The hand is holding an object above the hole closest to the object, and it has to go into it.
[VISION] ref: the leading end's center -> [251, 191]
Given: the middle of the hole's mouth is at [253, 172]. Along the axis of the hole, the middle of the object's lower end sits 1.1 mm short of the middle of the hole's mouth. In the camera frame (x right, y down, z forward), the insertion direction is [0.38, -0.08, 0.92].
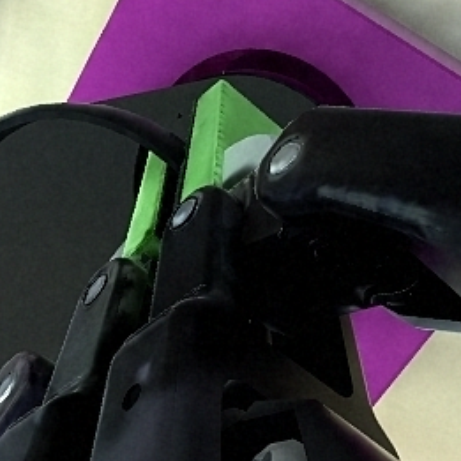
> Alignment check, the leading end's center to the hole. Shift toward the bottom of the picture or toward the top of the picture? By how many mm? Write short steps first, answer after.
Leading end at [251, 191], hole at [253, 172]
Gap along the axis ≈ 1.1 mm
Pushed straight in, it lands at [252, 190]
Its miss has a component of 18.3 px toward the bottom of the picture
Scale that way ≈ 2.97 px/mm
Offset = 18.3 / 2.97 = 6.2 mm
=> up, 6.2 mm

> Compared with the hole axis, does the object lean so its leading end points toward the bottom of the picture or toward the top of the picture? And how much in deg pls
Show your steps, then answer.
Leading end at [251, 191]
50 mm back along its center line: [182, 237]
If it were straight, that would be at [181, 237]
The difference has a component of 0.4 px toward the top of the picture
At about 3.79 px/mm, that's 0.4 / 3.79 = 0.1 mm
Its tail end leans asin(0.1 / 50) = 0° that way
=> 0°
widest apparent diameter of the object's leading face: 249 px
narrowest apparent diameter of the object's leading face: 222 px
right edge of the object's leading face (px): [375, 204]
